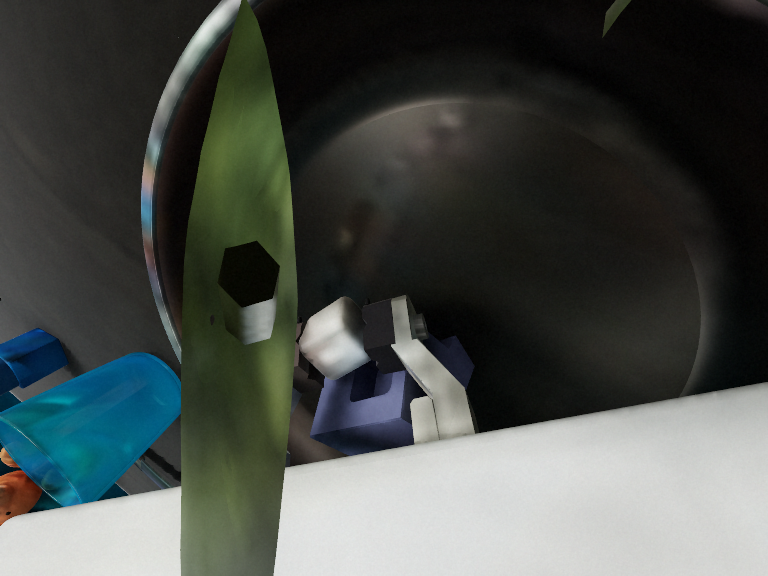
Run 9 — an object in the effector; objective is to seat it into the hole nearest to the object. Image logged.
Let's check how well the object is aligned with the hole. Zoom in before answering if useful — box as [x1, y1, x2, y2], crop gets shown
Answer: [260, 280, 420, 440]
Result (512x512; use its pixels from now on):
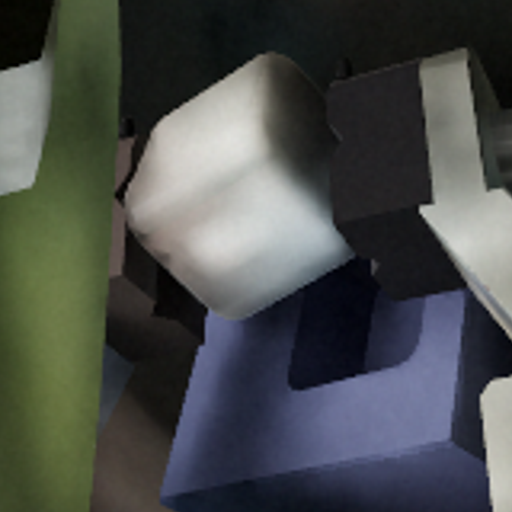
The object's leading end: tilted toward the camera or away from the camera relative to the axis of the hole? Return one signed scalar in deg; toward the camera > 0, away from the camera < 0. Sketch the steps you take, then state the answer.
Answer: If it were straight, the object would be seen about 56° from end-on
It's seen about 64° from end-on
Its back end leans 64 - 56 = 8° away from the camera, so its leading end points toward the camera
Final answer: 8
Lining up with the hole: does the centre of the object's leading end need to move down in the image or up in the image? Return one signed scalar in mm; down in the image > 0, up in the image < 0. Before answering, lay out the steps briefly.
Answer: Leading end at (310, 243), hole at (361, 295)
Gap along the axis ≈ 9.0 mm
Pushed straight in, it lands at (368, 282)
Its miss has a component of 14.8 px up in the image
Scale that way ≈ 9.49 px/mm
Offset = 14.8 / 9.49 = 1.6 mm
Final answer: 1.6
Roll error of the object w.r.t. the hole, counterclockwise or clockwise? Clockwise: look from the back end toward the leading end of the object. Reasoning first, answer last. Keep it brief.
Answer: Across its leading end, its midline runs from (245, 280) to (378, 204)
Matched to the hole, that would run from (252, 263) to (373, 222)
So it's rolled about 17° counterclockwise
Final answer: Counterclockwise
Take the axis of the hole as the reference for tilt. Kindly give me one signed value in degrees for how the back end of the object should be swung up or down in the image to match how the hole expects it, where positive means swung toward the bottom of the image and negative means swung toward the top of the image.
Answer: +11°
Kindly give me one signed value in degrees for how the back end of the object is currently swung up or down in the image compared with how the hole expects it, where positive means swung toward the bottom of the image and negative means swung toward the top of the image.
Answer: -11°
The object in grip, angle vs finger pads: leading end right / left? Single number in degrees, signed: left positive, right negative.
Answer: -19
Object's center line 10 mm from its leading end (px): (248, 179)
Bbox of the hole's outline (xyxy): [283, 196, 439, 395]
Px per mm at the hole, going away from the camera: 5.6
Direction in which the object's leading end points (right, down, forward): [0.60, 0.71, 0.36]
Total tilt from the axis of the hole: 13°
